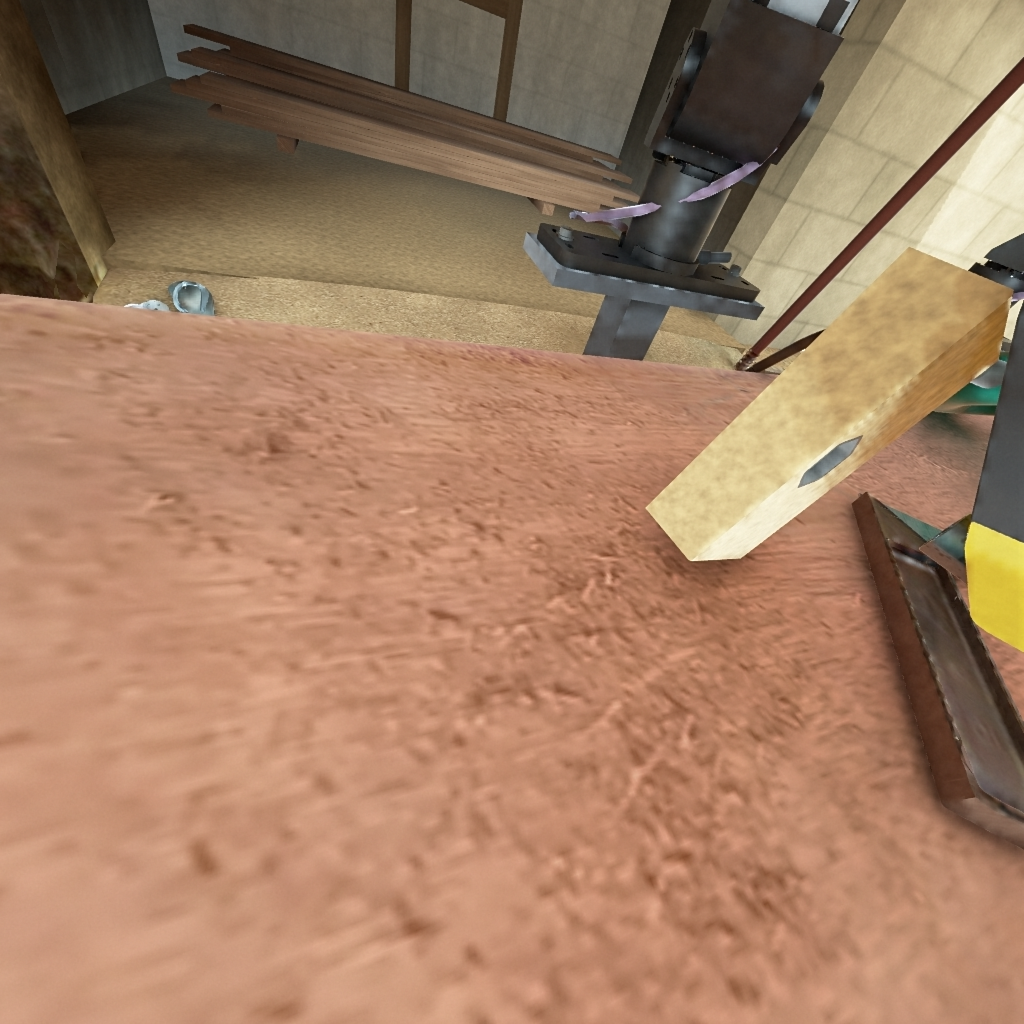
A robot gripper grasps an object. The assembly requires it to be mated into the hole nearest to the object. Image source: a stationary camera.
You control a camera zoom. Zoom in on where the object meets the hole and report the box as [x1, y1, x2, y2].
[740, 340, 980, 580]
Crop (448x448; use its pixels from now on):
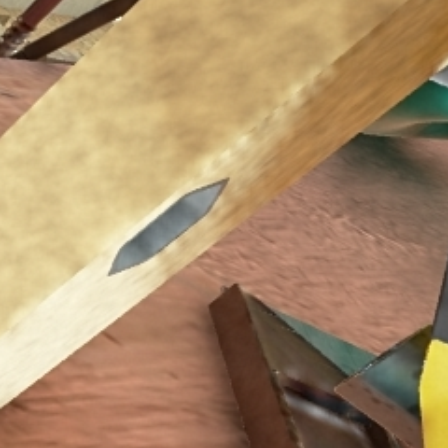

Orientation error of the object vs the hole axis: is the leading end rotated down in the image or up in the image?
down

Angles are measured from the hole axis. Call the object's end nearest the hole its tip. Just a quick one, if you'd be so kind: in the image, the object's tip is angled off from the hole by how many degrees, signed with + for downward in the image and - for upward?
+3°

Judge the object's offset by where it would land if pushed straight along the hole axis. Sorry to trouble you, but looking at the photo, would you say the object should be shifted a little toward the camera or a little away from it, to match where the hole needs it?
toward

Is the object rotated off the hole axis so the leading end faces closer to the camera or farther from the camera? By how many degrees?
closer, 4°

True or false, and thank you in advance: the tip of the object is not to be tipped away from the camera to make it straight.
False
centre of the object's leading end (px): (379, 357)
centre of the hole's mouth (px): (165, 229)
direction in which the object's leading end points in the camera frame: [-0.51, -0.70, 0.51]
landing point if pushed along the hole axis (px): (202, 221)
